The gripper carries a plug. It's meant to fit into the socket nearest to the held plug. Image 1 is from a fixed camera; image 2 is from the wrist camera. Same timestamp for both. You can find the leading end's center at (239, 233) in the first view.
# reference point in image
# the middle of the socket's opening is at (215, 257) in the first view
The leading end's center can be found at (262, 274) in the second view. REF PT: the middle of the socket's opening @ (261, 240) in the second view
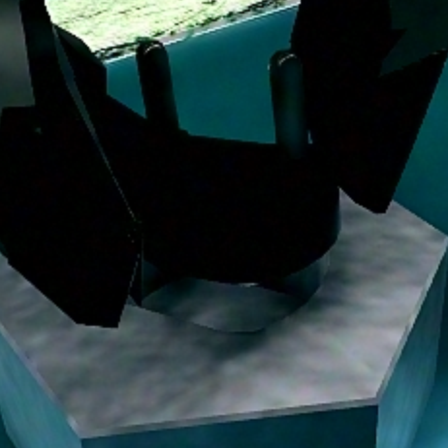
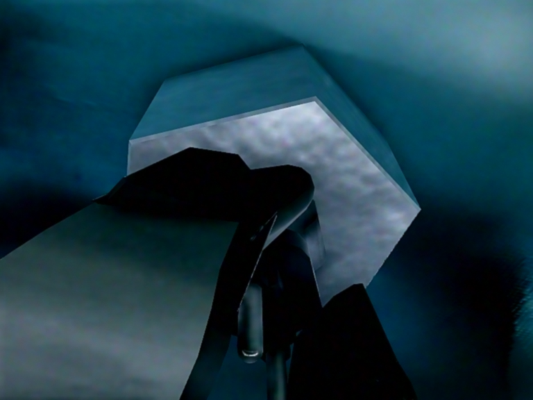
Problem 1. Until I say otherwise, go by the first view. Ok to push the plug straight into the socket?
No. Swing the plug's back end 4 deg to the right and 6 deg toward the viewer, pivoting on its leading end. Shift the plug 3.7 mm to the left and 3.0 mm away from the viewer. Then slide it straight in.
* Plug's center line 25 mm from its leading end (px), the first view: (217, 67)
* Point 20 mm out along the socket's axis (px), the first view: (206, 140)
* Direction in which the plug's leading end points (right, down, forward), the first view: [0.07, 0.86, 0.50]
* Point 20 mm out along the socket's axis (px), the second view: (260, 314)
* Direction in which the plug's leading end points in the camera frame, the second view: [-0.03, -0.53, 0.85]
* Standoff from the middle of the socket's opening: 6.3 mm
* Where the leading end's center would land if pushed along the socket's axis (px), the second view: (262, 254)
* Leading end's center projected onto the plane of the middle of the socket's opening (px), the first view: (241, 268)
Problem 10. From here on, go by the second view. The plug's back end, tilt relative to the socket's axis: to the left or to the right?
Right
